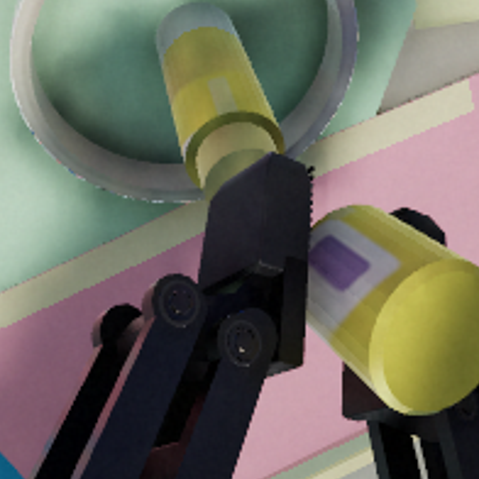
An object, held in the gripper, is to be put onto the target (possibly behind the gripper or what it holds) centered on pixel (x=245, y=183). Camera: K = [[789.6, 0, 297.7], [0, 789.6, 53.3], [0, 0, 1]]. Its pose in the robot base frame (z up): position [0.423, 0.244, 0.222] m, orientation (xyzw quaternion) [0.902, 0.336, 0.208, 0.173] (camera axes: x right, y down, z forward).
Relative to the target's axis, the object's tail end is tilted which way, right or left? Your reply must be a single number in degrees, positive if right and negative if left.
16
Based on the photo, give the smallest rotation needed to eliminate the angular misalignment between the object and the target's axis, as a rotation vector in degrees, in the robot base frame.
[21, 4, 0]
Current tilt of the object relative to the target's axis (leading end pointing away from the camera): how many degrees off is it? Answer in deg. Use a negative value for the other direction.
14
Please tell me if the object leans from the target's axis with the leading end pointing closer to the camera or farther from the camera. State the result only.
Farther
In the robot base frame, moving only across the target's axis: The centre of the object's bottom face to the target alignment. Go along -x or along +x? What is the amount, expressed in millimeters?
1.3 mm -x
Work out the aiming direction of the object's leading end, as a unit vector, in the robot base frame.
[0.06, -0.35, -0.93]
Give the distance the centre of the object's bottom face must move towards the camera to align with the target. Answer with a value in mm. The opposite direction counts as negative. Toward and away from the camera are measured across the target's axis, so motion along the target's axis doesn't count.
-4.6
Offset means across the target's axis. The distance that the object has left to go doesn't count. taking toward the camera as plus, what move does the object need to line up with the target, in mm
-4.6 mm
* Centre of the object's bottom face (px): (349, 269)
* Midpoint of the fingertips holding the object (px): (331, 187)
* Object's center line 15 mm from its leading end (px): (404, 311)
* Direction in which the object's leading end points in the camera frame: [-0.44, -0.14, 0.89]
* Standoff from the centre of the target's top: 35.0 mm
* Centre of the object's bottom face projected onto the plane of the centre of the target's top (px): (292, 144)
